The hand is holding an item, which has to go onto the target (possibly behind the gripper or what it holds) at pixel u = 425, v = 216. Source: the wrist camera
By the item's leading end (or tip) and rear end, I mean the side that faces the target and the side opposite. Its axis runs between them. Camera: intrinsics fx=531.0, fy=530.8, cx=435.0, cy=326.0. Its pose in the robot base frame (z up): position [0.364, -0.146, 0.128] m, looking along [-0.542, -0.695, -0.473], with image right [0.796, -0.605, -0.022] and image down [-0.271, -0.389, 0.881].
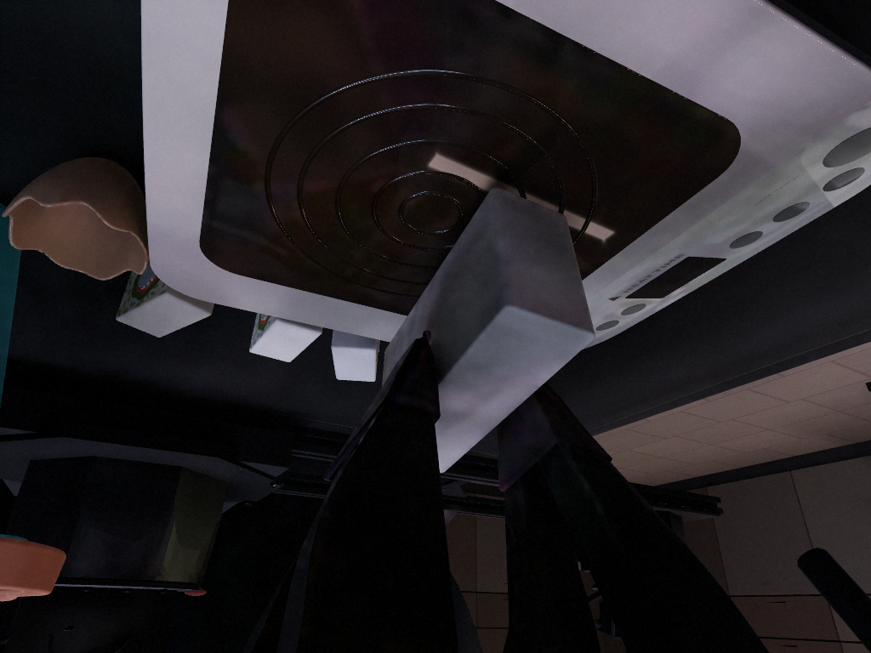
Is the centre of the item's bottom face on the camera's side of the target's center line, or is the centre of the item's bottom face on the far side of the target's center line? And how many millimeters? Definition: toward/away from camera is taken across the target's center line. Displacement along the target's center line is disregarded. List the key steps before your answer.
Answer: Leading end at x=463, y=293, target at x=425, y=216
Gap along the axis ≈ 17.7 mm
Pushed straight on, it lands at x=463, y=241
Its miss has a component of 24.8 px away from the camera
Scale that way ≈ 2.26 px/mm
Offset = 24.8 / 2.26 = 11.0 mm
Answer: far side, 11.0 mm
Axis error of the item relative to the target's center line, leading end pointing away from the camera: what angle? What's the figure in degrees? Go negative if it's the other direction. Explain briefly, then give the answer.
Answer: If it were straight, the item would be seen about 58° from end-on
It's seen about 46° from end-on
Its rear end leans 58 - 46 = 12° towards the camera, so its leading end points away from the camera
Answer: 12
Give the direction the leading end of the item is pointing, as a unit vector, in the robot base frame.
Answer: [-0.14, -0.15, -0.98]
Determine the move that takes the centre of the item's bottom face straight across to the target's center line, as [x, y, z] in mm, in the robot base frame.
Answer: [-2.0, 15.3, 0.0]
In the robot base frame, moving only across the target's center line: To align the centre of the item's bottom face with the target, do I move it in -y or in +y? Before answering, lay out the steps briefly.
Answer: Move right ≈ -10.8 mm, along [0.80, -0.60, 0.00]
Move away from the camera ≈ -11.0 mm, along [-0.60, -0.80, 0.00]
y: -10.8 × -0.6 + -11.0 × -0.8 = 15.3 mm
Answer: +y
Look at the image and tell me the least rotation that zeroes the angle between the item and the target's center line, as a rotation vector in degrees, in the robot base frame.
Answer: [9, -8, 0]
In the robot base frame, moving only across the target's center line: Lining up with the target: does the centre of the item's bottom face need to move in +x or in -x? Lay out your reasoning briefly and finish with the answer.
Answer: Move right ≈ -10.8 mm, along [0.80, -0.60, 0.00]
Move away from the camera ≈ -11.0 mm, along [-0.60, -0.80, 0.00]
x: -10.8 × 0.8 + -11.0 × -0.6 = -2.0 mm
Answer: -x
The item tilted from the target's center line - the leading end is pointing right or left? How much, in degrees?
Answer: left, 1 degree
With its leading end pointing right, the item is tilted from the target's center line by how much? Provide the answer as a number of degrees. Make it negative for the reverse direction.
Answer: -1
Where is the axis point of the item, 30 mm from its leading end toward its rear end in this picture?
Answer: x=467, y=384
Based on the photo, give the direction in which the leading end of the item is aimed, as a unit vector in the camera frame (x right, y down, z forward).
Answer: [0.00, -0.77, 0.64]
